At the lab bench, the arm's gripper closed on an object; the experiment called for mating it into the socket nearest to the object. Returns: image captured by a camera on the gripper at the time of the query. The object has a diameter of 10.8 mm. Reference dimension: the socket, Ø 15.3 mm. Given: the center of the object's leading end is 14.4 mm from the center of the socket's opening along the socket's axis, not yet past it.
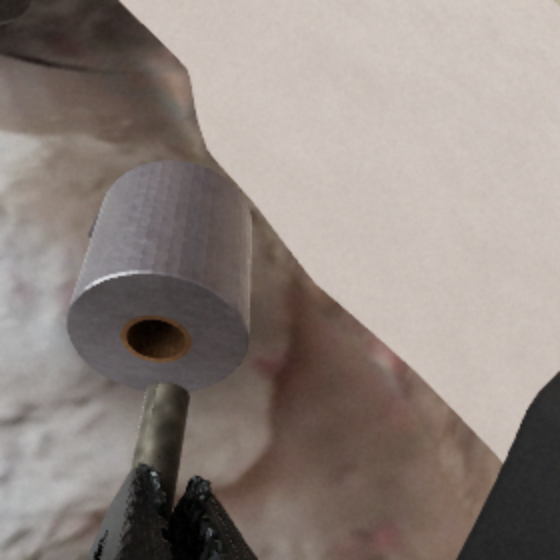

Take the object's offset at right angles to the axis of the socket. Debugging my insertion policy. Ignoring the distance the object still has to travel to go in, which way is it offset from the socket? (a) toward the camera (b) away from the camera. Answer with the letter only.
b
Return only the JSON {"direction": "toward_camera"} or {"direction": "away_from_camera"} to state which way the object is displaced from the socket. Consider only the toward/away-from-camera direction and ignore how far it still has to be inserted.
{"direction": "away_from_camera"}
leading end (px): [168, 393]
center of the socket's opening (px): [155, 339]
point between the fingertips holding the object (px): [160, 490]
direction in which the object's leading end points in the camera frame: [0.14, -0.68, 0.72]
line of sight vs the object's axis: 58°
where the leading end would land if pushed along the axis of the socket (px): [174, 348]
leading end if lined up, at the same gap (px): [148, 384]
